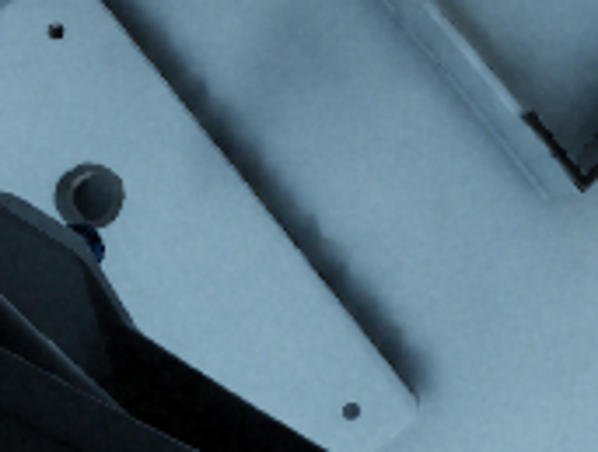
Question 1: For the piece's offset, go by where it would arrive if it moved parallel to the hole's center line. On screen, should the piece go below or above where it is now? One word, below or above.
above

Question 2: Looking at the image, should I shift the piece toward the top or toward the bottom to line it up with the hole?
Shift it toward the top of the image.

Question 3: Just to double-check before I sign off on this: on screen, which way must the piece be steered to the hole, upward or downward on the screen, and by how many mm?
Upward, 8.3 mm

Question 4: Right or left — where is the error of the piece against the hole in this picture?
Right

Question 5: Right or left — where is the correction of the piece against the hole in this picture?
Left
